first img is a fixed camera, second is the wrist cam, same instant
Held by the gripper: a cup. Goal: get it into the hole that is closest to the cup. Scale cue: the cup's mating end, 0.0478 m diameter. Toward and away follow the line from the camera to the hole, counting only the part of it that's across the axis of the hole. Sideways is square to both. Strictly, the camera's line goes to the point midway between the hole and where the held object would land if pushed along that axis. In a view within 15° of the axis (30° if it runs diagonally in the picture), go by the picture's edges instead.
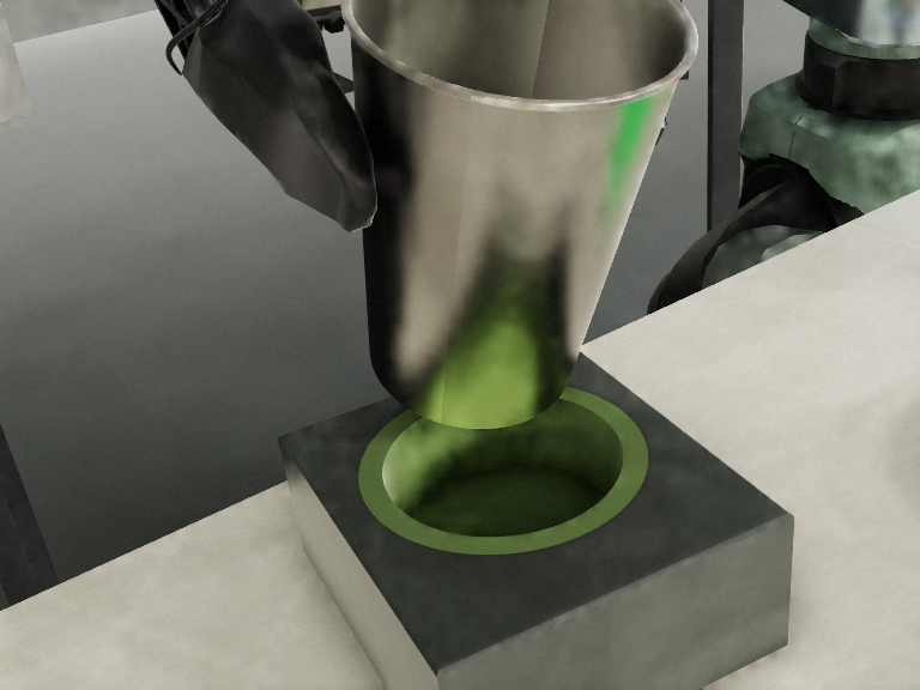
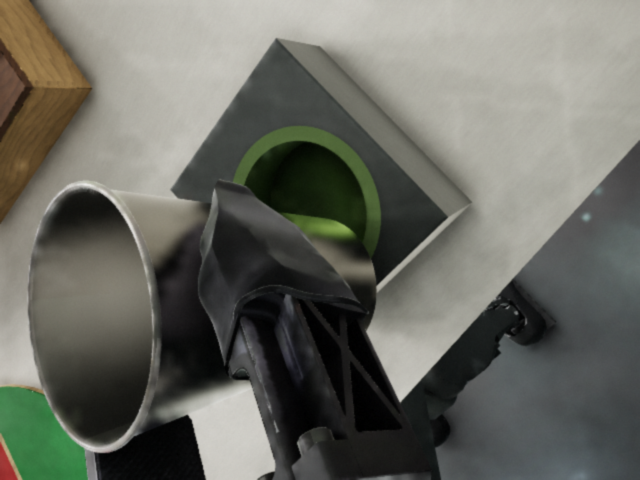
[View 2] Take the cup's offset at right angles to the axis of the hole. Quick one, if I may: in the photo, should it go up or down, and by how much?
Up, 26 mm
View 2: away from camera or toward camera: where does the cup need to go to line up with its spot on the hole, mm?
away from camera, 2 mm
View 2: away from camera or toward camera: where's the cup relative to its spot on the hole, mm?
toward camera, 2 mm
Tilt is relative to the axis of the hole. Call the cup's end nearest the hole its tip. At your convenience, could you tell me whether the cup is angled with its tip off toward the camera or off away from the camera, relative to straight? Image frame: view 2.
Toward
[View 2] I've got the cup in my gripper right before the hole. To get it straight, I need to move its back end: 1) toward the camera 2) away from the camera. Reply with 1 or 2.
1
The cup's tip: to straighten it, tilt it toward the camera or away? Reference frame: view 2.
Away, by 10.3°.
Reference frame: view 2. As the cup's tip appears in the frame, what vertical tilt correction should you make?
Tip tilted up
